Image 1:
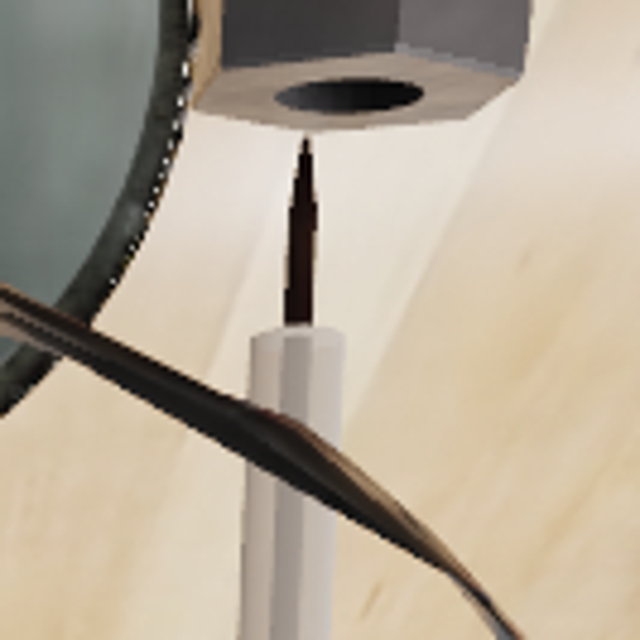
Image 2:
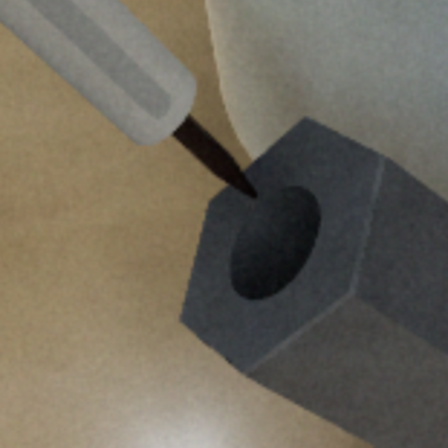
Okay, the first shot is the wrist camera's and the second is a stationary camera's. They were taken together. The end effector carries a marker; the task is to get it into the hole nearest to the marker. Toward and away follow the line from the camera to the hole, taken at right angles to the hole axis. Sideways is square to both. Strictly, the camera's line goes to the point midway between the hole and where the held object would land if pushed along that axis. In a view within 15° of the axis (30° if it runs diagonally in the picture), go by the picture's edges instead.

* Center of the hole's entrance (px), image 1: (349, 96)
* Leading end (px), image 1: (306, 137)
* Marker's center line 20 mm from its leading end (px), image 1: (294, 387)
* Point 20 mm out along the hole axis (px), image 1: (325, 354)
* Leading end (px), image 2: (254, 195)
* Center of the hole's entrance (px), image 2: (273, 243)
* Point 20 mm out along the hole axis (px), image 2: (133, 153)
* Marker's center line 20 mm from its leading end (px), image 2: (135, 82)
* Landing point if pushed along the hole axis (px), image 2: (276, 210)
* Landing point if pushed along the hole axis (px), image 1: (309, 91)
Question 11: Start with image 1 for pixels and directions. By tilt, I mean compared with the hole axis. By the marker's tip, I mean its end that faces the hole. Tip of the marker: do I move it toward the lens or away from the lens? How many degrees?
Toward the lens, 8°
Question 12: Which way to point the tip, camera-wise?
Toward the camera.
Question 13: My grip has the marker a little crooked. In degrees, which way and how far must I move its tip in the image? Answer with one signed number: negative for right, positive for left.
-3°
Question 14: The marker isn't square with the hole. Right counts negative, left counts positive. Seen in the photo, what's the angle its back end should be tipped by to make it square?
3°
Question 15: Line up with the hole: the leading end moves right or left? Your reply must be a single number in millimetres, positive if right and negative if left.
+3
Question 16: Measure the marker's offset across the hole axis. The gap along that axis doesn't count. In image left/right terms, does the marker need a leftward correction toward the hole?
No
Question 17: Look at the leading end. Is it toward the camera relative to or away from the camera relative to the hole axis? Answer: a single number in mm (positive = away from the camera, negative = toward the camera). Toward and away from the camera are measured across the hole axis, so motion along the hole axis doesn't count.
-2
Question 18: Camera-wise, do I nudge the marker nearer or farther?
farther
